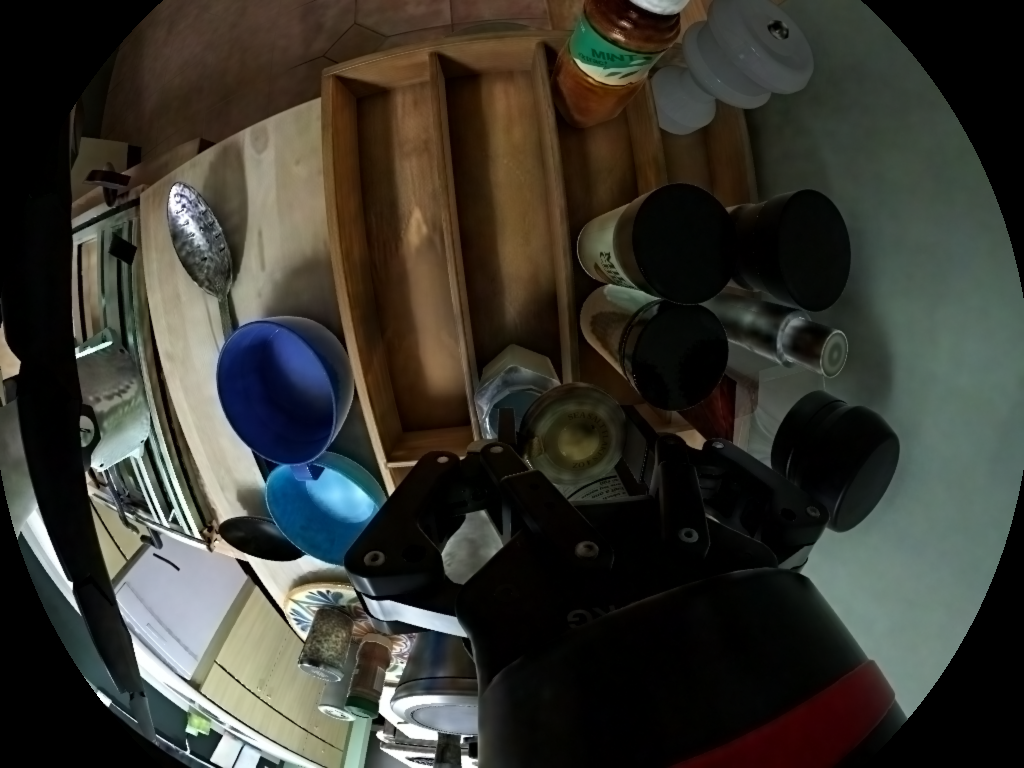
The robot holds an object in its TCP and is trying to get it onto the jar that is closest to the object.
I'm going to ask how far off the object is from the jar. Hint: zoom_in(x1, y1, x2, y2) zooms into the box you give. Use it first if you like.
zoom_in(410, 280, 670, 540)
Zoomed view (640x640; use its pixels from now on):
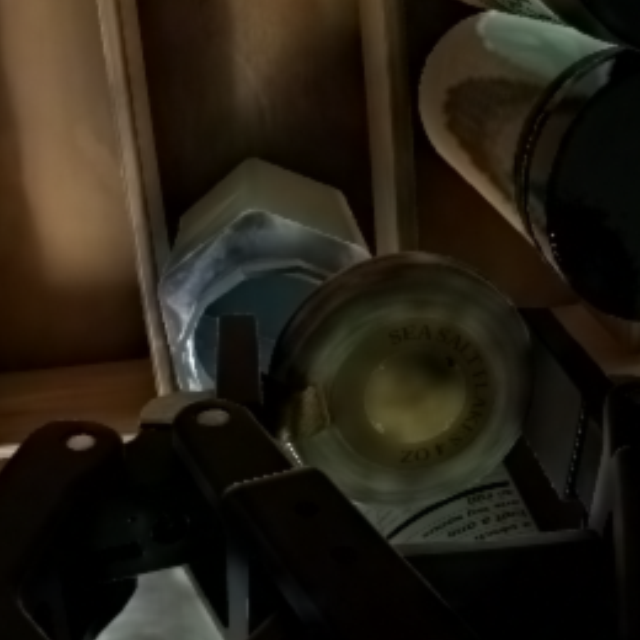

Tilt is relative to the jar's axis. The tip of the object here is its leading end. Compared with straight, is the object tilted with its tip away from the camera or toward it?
It's tilted with its tip away from the camera.
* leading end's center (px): (401, 381)
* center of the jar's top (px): (281, 365)
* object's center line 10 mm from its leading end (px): (412, 404)
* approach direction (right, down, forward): [-0.04, -0.33, 0.94]
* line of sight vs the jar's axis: 27 degrees
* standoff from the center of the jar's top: 20.2 mm
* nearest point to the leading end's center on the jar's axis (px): (289, 413)
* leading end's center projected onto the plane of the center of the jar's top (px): (383, 336)
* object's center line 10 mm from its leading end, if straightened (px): (412, 407)
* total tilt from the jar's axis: 4 degrees
